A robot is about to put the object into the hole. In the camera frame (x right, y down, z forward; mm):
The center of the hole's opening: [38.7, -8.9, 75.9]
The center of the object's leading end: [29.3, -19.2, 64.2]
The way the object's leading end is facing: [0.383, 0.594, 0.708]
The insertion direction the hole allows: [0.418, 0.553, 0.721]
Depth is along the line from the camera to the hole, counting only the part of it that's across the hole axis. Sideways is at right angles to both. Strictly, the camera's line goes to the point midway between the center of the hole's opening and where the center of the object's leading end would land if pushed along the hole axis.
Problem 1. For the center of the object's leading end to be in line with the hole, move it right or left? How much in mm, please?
right, 2 mm
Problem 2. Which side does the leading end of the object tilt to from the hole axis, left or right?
left
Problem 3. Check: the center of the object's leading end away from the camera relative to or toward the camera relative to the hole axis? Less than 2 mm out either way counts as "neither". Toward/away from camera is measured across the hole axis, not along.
neither
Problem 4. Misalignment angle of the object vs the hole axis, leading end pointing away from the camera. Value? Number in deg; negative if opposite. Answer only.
-3
